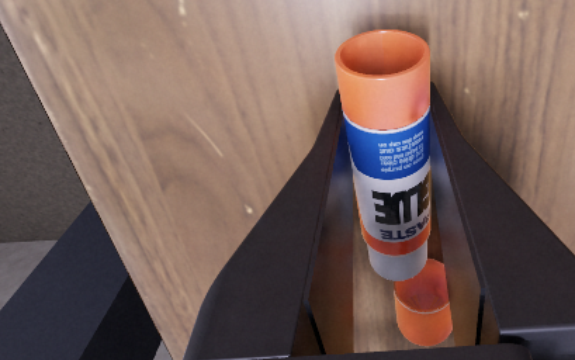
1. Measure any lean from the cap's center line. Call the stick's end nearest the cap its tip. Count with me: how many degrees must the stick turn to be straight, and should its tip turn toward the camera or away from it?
8 degrees, toward the camera.
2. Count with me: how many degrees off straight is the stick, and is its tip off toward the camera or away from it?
8 degrees, away from the camera.
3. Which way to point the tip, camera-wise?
Toward the camera.
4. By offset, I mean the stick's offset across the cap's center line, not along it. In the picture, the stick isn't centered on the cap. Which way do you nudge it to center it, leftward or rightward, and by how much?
Rightward, 10.4 mm
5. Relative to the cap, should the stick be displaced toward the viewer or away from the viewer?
Away from the viewer
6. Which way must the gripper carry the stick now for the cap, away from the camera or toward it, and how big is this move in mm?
Away from the camera, 2.9 mm.
